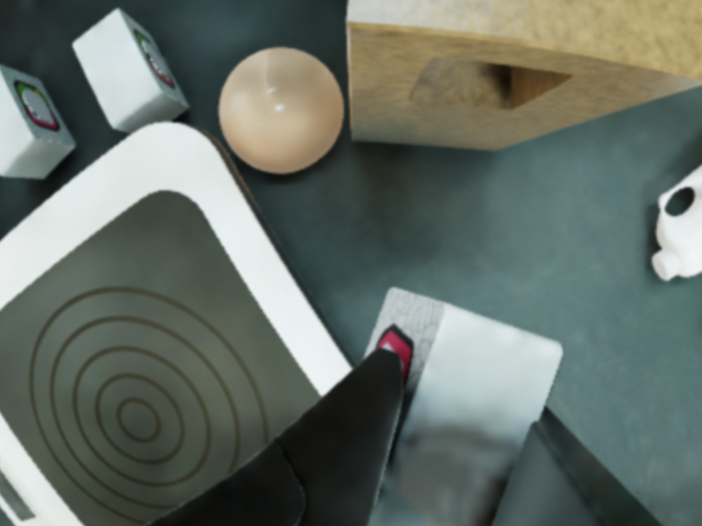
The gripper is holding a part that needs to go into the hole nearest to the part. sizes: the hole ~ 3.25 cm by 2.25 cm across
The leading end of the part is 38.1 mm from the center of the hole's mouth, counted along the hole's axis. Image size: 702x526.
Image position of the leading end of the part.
(468,312)
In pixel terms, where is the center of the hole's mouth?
(479,88)
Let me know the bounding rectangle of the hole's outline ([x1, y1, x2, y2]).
[406, 56, 577, 110]
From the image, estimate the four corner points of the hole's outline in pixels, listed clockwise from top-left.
(429,56), (577,75), (512,110), (406,100)
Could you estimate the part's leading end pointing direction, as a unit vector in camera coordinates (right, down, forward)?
[0.34, -0.93, 0.14]
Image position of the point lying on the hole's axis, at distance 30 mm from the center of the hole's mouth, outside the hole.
(470,259)
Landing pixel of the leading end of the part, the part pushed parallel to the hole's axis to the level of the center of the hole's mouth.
(481,81)
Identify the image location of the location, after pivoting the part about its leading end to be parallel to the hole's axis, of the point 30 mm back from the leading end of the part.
(454,470)
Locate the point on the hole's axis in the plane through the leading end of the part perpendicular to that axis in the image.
(467,305)
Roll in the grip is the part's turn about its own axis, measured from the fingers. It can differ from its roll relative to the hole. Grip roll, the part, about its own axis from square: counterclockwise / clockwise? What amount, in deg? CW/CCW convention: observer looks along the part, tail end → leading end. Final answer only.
clockwise, 9.9°
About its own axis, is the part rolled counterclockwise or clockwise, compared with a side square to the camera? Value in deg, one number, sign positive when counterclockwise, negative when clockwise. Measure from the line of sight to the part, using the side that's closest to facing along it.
-24.2
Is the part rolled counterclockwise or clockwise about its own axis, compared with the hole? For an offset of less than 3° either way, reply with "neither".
clockwise
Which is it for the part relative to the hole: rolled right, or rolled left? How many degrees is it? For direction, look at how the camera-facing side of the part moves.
right, 8.8°
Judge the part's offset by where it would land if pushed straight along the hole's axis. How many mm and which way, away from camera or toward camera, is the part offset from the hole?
5.4 mm toward the camera.
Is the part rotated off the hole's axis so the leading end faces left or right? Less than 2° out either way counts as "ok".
right
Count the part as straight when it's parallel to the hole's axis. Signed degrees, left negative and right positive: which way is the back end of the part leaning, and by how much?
-15.2°
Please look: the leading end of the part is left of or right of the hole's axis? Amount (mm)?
right, 0.3 mm
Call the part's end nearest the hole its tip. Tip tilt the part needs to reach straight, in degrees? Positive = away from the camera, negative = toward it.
-13.2°
